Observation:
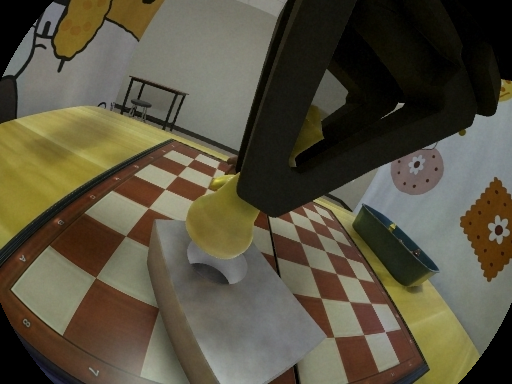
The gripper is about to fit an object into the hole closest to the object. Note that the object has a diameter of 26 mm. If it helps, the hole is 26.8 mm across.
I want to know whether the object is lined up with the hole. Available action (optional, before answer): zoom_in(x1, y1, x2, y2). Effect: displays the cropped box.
zoom_in(40, 50, 350, 360)
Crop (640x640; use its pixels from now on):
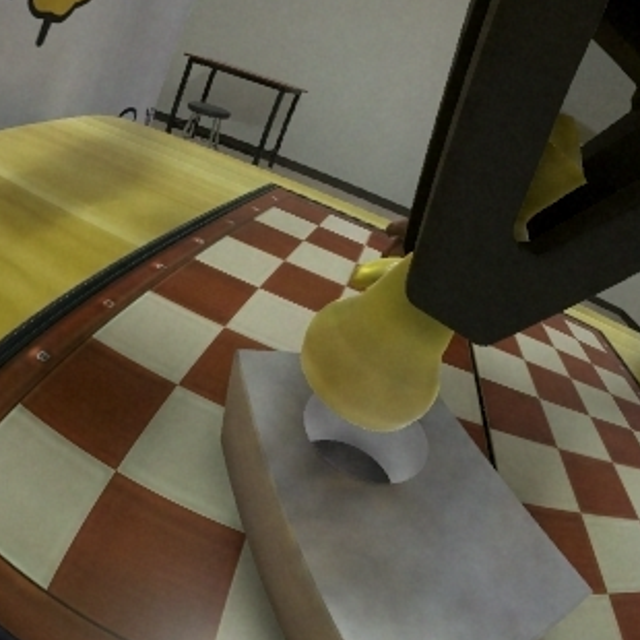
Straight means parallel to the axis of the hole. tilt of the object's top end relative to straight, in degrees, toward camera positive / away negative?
-2.5°
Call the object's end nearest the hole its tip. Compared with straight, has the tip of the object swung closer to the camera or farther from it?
closer
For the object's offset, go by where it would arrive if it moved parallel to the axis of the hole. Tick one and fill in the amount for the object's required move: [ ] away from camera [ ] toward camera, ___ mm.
Away from camera, 1.1 mm
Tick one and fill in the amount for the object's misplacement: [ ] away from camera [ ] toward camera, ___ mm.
Toward camera, 1.1 mm
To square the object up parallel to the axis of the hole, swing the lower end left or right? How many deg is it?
11.4 deg right
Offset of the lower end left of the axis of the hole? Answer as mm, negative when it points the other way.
5.9
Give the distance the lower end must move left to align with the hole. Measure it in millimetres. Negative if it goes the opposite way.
-5.9
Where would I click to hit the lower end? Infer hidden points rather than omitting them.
(358, 378)
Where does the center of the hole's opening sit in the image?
(368, 429)
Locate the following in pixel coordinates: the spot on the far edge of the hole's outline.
(383, 393)
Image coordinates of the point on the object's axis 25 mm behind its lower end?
(441, 275)
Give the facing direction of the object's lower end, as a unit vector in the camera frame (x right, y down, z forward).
[-0.61, 0.74, 0.29]
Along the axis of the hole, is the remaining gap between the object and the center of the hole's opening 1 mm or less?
no
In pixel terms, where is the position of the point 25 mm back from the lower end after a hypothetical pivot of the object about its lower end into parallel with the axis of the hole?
(414, 261)
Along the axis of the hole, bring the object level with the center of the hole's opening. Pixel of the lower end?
(340, 419)
